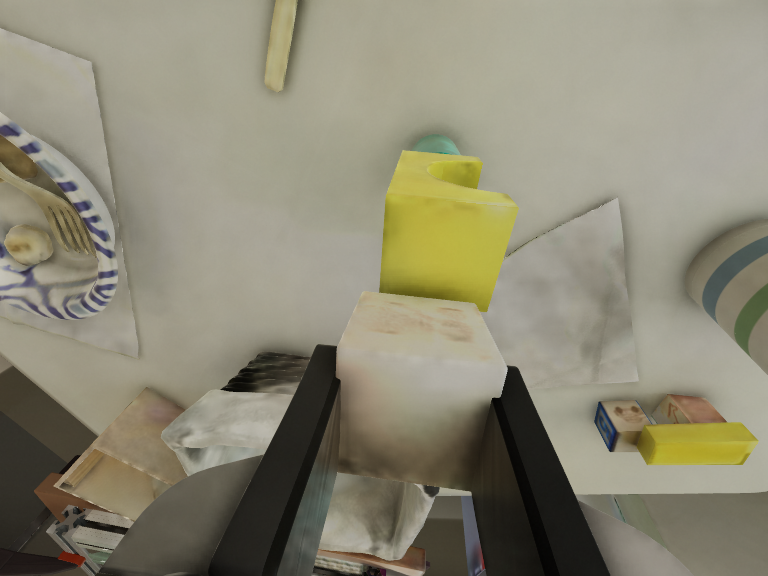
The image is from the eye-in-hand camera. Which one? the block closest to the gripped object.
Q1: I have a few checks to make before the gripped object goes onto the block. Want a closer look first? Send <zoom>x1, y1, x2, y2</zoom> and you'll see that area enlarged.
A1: <zoom>210, 116, 670, 576</zoom>
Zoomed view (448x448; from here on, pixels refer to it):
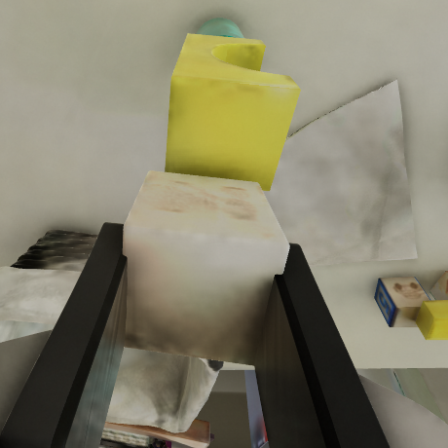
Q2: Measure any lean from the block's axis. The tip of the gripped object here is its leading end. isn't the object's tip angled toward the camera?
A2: no
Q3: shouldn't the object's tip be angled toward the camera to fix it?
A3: yes
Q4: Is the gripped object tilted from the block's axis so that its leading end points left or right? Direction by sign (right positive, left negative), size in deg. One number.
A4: -2
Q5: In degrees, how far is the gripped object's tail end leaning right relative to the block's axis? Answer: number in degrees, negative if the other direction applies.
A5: 2
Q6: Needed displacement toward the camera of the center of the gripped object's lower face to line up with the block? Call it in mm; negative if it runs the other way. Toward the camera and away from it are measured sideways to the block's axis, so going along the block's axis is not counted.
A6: 21.6
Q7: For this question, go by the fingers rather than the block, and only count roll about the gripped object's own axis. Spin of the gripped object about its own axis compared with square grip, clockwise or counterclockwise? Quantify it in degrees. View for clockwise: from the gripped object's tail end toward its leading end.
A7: Clockwise, 1°
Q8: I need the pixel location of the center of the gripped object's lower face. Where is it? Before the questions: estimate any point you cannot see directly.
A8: (196, 224)
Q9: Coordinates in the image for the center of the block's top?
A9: (224, 139)
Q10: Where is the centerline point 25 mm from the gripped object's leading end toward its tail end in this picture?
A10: (196, 288)
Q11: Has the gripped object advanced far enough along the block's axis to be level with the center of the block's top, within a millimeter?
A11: No
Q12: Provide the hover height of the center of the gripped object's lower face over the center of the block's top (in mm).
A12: 7.7 mm
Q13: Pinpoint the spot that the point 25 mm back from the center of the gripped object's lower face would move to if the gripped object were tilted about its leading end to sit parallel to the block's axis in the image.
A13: (192, 309)
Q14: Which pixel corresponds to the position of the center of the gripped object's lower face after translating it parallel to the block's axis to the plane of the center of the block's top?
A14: (197, 205)
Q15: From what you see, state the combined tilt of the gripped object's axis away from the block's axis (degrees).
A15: 13°
